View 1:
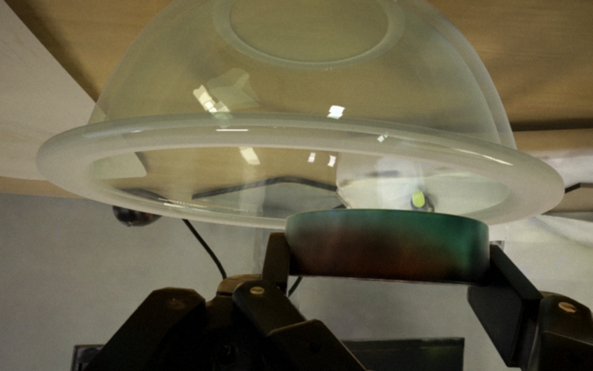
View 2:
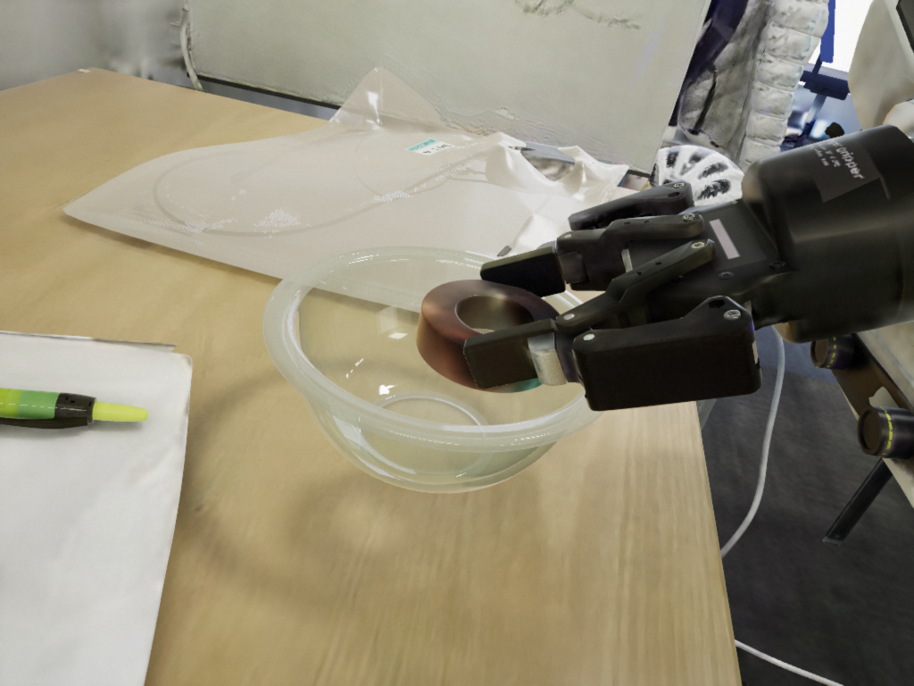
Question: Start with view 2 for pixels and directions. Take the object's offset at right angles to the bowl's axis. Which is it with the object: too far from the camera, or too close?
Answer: Too close to the camera, 29.2 mm.

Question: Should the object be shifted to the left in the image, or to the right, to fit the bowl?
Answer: It should be shifted to the left.

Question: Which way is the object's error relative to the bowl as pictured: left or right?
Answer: Right

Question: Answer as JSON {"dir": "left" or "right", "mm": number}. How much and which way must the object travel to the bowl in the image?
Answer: {"dir": "left", "mm": 21.1}
